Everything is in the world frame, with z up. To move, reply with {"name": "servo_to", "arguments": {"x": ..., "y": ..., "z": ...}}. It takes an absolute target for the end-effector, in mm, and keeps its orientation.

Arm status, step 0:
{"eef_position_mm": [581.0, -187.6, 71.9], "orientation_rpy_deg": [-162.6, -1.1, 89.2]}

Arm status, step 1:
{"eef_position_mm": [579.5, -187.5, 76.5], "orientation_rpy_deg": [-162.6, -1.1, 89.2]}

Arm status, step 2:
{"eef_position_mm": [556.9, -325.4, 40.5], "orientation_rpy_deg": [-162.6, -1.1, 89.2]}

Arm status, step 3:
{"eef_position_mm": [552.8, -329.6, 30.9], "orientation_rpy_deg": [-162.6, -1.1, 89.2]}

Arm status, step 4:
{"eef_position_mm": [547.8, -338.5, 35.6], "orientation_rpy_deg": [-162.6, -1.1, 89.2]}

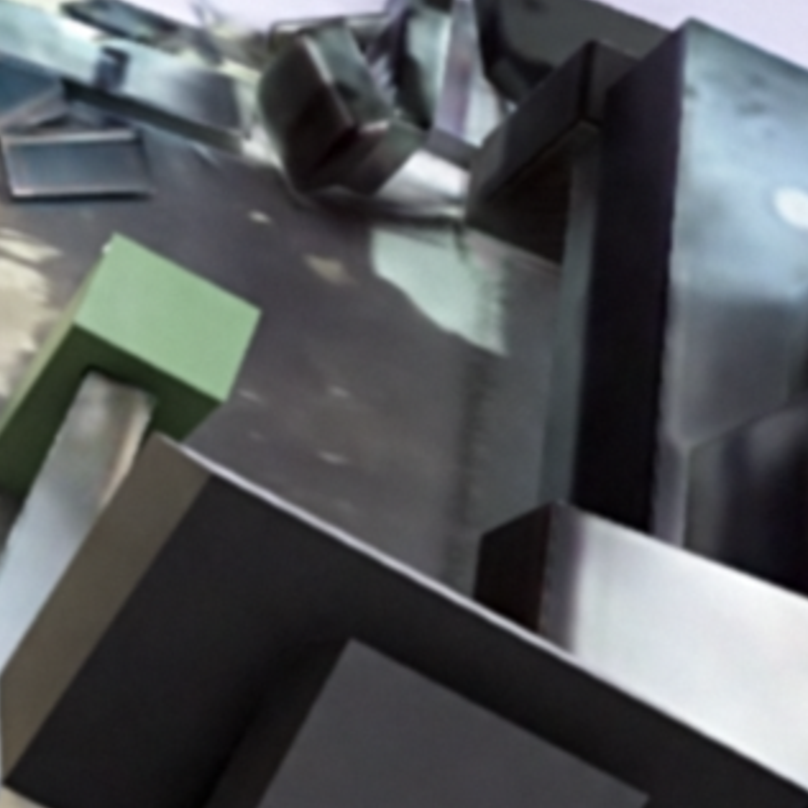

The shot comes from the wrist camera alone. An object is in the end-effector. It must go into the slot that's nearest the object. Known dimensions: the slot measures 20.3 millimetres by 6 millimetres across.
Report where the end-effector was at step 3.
[552.8, -329.6, 30.9]
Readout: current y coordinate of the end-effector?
-338.5 mm
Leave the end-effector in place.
{"name": "servo_to", "arguments": {"x": 547.8, "y": -338.5, "z": 35.6}}
